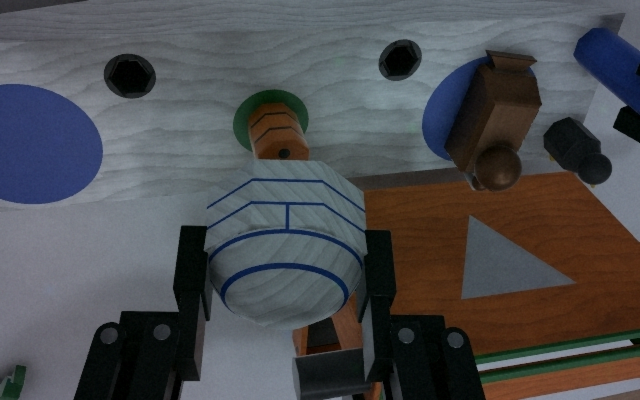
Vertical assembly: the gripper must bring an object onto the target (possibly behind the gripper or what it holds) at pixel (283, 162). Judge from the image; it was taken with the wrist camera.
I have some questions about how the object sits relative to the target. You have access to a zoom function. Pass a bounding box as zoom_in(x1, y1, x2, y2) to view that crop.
zoom_in(150, 90, 460, 400)
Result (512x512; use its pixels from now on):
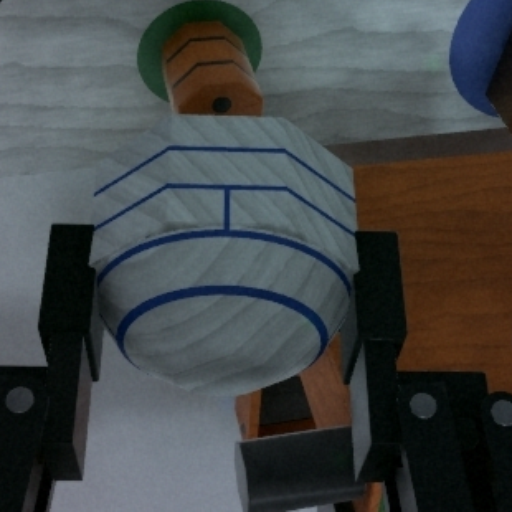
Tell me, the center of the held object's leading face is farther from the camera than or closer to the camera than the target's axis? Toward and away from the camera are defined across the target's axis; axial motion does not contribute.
Closer
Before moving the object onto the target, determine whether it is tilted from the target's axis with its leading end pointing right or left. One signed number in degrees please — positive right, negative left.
13
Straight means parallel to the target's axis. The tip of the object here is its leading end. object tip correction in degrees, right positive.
-13
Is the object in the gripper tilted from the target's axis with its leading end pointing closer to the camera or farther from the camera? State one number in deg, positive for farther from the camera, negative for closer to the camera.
-10
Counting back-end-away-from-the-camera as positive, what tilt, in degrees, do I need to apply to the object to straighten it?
-10 degrees
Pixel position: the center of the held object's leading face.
(224, 195)
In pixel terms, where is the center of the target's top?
(220, 119)
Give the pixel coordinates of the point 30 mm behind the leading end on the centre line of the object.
(222, 370)
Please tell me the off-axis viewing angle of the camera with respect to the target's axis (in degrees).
38°
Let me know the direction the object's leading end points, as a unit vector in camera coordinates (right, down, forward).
[-0.02, -0.79, 0.61]
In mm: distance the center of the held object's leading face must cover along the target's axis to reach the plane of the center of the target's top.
23 mm
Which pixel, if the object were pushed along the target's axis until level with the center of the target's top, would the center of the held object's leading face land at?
(200, 111)
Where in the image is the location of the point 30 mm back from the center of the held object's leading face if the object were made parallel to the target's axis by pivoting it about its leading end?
(266, 339)
